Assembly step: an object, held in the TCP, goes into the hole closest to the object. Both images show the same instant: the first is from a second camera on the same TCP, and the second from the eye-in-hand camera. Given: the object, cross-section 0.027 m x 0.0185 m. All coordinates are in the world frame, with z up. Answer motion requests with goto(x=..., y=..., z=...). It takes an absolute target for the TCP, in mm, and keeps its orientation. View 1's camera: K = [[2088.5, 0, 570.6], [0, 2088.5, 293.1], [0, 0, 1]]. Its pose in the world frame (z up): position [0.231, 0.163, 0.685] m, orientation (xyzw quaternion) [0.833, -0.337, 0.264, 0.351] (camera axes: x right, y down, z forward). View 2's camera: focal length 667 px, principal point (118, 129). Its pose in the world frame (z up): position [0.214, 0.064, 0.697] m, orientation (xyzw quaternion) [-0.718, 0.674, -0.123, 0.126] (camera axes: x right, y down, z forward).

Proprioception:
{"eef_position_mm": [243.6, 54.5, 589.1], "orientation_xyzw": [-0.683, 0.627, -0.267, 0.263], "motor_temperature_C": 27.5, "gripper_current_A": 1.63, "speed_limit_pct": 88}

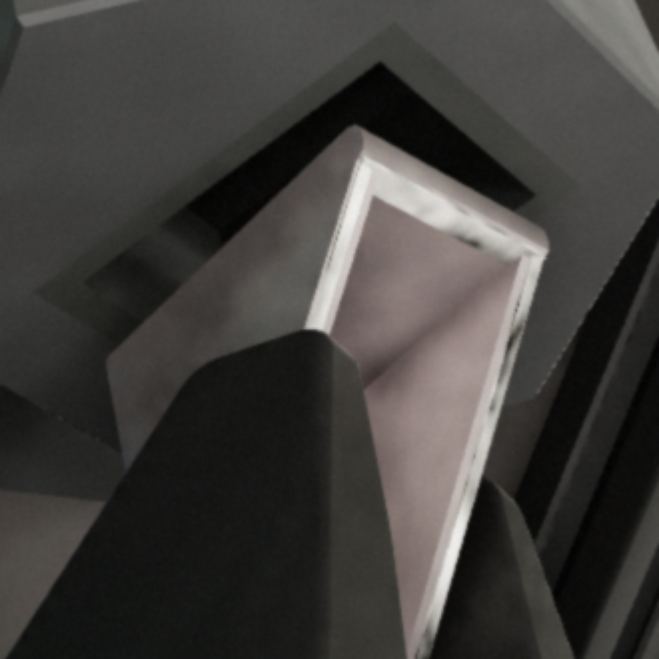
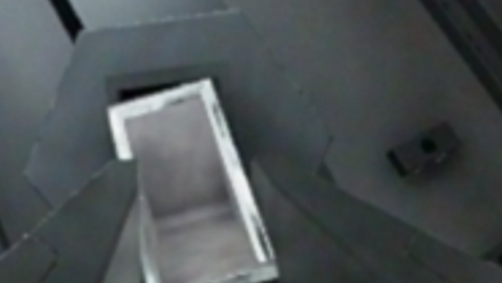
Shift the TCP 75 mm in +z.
goto(x=243.6, y=54.5, z=664.1)
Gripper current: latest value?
1.63 A
